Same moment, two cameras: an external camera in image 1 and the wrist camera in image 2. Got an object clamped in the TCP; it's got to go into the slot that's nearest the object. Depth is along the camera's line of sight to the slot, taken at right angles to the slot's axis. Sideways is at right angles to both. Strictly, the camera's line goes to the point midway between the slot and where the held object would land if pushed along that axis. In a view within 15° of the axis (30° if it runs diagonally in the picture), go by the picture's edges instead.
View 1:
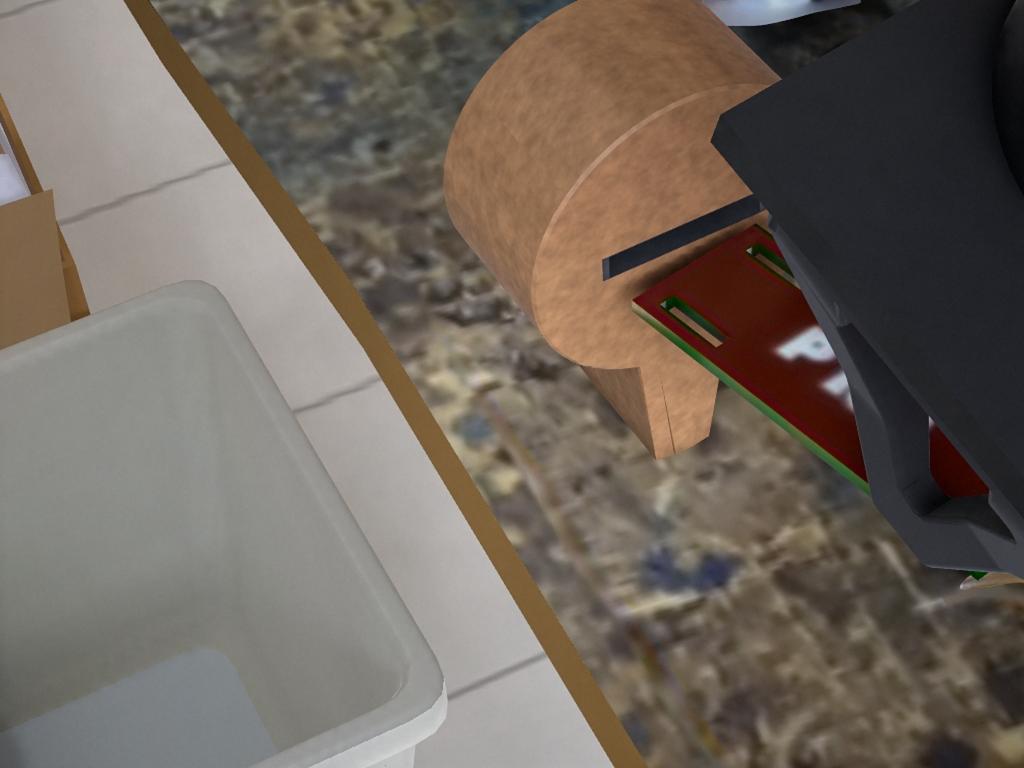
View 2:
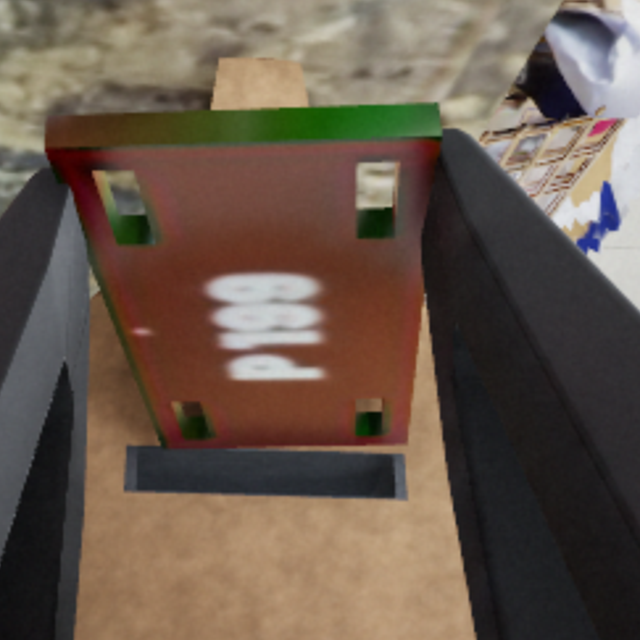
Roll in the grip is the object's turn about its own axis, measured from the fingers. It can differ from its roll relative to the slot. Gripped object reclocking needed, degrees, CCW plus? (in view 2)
+1.8°
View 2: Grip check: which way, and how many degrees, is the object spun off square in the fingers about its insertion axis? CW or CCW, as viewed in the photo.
CW 1.8°
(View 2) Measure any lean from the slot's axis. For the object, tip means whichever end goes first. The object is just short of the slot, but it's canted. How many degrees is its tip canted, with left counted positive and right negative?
-7.5°
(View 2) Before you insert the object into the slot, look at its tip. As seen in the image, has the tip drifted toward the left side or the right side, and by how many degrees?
The right side, 7.5 degrees
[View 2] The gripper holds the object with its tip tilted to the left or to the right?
The tip is tilted to the right.
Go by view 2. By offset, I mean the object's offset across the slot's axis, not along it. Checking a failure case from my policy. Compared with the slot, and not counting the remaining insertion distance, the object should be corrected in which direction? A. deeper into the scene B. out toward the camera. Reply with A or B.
B
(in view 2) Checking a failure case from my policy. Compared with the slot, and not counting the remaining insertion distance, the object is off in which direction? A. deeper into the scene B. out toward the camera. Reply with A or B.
A
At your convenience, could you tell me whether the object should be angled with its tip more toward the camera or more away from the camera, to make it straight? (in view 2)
Toward
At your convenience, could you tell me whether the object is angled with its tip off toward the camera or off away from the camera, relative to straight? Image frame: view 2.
Away
